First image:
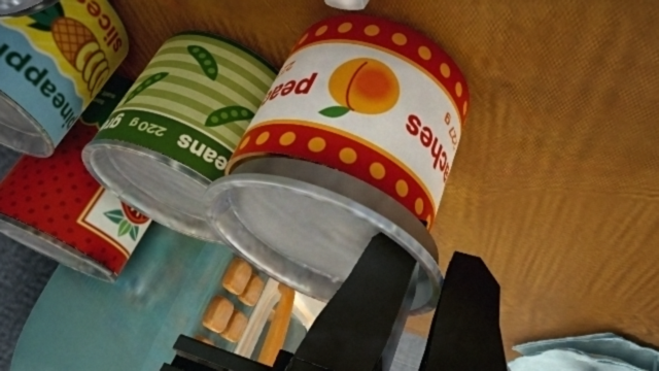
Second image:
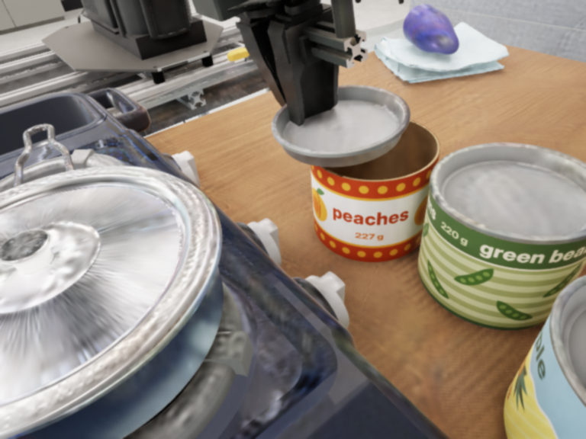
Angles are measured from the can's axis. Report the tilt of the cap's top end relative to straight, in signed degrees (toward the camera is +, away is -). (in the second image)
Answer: +2°
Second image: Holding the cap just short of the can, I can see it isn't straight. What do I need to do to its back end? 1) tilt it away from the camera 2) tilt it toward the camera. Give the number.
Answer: 1
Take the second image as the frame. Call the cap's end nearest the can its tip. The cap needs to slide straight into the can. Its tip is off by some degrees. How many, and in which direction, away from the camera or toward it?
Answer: 2 degrees, away from the camera.
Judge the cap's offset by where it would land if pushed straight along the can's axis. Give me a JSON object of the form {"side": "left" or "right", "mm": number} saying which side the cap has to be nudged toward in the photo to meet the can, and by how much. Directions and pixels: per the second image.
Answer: {"side": "right", "mm": 16.5}
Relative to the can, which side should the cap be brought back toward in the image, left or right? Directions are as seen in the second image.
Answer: Right
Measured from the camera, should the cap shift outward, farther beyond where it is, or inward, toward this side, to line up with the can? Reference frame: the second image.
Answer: Outward
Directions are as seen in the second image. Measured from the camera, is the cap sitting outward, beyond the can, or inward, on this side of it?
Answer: Inward
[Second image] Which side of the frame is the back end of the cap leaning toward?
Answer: Left
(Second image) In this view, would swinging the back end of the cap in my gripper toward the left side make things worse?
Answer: Yes
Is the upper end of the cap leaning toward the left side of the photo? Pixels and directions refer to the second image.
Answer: Yes
